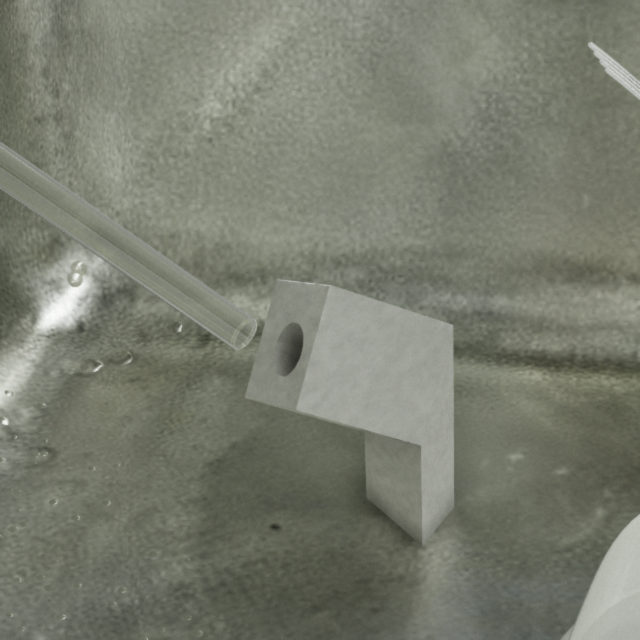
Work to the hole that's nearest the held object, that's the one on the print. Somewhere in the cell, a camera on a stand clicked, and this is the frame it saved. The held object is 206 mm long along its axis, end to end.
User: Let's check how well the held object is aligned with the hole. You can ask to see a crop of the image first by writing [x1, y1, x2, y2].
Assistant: [110, 200, 380, 470]
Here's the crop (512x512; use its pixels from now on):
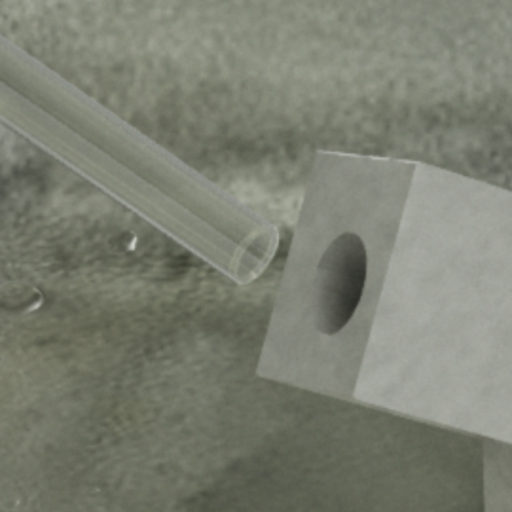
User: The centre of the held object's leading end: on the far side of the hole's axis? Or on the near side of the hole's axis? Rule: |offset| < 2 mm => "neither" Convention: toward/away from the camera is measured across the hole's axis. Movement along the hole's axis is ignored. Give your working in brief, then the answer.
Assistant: Leading end at (256, 255), hole at (338, 283)
Gap along the axis ≈ 16.8 mm
Pushed straight in, it lands at (354, 285)
Its miss has a component of 16.4 px to the near side
Scale that way ≈ 3.28 px/mm
Offset = 16.4 / 3.28 = 5.0 mm
Final answer: near side
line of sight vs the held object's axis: 64 deg
